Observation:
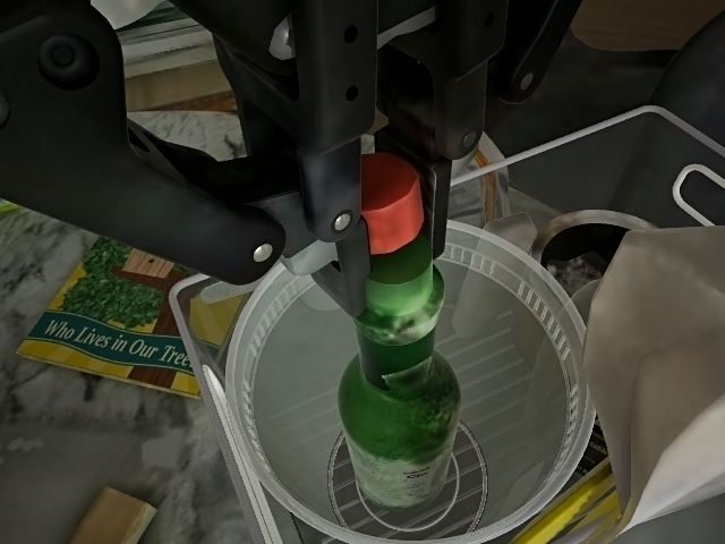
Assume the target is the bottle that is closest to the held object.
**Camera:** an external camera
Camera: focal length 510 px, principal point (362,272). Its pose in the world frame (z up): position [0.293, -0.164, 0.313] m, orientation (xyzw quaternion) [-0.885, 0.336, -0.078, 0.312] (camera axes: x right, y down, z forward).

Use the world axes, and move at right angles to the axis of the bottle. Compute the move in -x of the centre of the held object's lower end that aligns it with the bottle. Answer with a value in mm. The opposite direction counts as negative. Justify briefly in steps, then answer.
Move right ≈ 3.3 mm, along [0.77, -0.63, 0.00]
Move away from the camera ≈ -8.3 mm, along [0.63, 0.77, 0.00]
x: 3.3 × 0.77 + -8.3 × 0.63 = -2.7 mm
Final answer: 2.7
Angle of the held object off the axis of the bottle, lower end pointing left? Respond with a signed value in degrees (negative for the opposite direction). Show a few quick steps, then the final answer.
Lower end at (378,223)
10 mm back along its center line: (372,193)
If it were straight, that would be at (376,196)
The difference has a component of 3.7 px left
At about 4.05 px/mm, that's 3.7 / 4.05 = 0.9 mm
Its top leans asin(0.9 / 10) = 5° that way, so its lower end points right
Final answer: -5
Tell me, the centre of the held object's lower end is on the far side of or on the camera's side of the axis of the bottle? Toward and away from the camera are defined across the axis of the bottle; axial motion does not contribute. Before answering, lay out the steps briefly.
Lower end at (378,223), bottle at (392,252)
Gap along the axis ≈ 2.2 mm
Pushed straight on, it lands at (378,229)
Its miss has a component of 24.1 px away from the camera
Scale that way ≈ 2.92 px/mm
Offset = 24.1 / 2.92 = 8.3 mm
Final answer: Far side
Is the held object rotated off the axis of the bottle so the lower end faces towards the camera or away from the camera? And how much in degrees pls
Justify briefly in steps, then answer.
Lower end at (378,223)
10 mm back along its center line: (372,193)
If it were straight, that would be at (376,196)
The difference has a component of 2.9 px away from the camera
At about 2.85 px/mm, that's 2.9 / 2.85 = 1.0 mm
Its top leans asin(1.0 / 10) = 6° that way, so its lower end points towards the camera
Final answer: 6° towards
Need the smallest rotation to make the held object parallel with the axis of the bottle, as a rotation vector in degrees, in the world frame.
[8, 0, 0]
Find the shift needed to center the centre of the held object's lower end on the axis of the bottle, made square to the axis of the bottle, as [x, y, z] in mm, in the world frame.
[-2.7, -8.5, 0.0]
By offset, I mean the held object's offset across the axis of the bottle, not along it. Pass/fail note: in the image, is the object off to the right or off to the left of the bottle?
Off to the left
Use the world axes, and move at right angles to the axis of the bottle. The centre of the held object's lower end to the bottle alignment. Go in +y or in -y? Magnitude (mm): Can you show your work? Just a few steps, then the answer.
Move right ≈ 3.3 mm, along [0.77, -0.63, 0.00]
Move away from the camera ≈ -8.3 mm, along [0.63, 0.77, 0.00]
y: 3.3 × -0.63 + -8.3 × 0.77 = -8.5 mm
Final answer: 8.5 mm -y
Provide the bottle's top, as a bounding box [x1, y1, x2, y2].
[352, 223, 432, 285]
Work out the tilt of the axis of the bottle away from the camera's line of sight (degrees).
39
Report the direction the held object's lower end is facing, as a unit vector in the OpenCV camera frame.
[0.16, 0.68, 0.72]
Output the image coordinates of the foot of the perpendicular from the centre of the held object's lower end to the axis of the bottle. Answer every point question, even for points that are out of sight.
(392,247)
